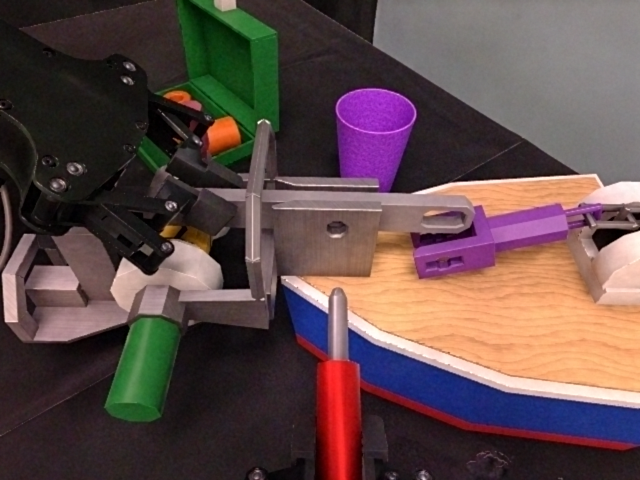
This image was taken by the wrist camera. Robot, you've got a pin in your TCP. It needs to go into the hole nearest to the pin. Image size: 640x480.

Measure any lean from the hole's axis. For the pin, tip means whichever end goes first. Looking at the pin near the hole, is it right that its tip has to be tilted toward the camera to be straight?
No
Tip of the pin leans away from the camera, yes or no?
No
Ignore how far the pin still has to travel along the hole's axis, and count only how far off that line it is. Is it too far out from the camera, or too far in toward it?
Too far out from the camera, 3.0 mm.
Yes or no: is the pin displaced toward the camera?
No
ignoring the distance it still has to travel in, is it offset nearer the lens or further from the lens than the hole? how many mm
further from the lens, 3.0 mm
